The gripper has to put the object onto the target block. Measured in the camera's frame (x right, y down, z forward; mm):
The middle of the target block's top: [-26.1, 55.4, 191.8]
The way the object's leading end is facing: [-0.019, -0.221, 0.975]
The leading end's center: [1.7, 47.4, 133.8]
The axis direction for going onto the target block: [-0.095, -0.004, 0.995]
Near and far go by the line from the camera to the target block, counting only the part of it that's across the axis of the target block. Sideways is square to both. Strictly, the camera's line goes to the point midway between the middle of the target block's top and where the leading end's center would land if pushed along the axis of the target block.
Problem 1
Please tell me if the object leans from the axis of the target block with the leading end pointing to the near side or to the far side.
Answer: Near side

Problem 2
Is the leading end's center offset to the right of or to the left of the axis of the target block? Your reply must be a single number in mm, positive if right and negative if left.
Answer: 22.6

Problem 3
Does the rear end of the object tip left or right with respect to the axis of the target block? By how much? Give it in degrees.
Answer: 5° left

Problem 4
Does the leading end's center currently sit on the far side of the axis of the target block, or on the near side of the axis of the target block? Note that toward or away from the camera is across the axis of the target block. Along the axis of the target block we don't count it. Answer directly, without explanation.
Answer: Near side
